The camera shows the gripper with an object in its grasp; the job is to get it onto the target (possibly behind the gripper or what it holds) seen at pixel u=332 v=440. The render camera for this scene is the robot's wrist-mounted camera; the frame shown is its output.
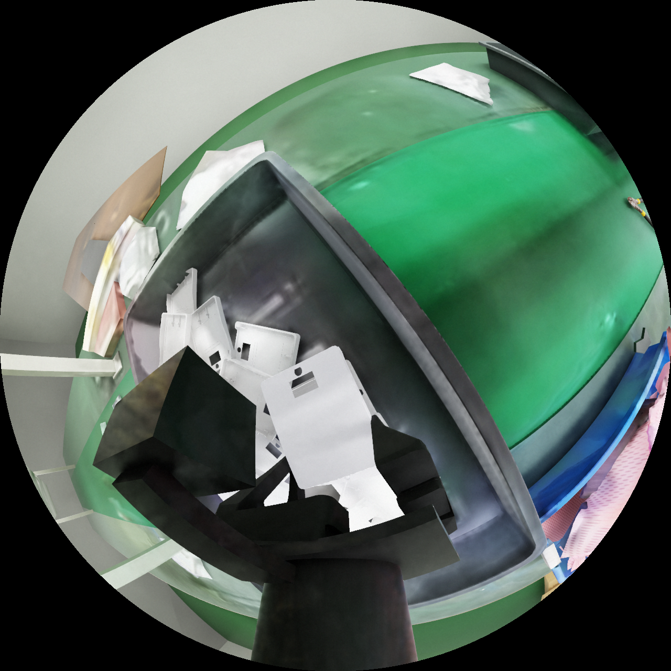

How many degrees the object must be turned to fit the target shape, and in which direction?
7° clockwise

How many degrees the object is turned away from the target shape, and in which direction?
7° counterclockwise

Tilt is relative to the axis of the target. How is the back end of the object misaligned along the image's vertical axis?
Tilted up

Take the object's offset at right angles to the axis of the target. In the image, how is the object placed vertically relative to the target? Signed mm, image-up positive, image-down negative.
+27.4 mm

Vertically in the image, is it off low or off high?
High
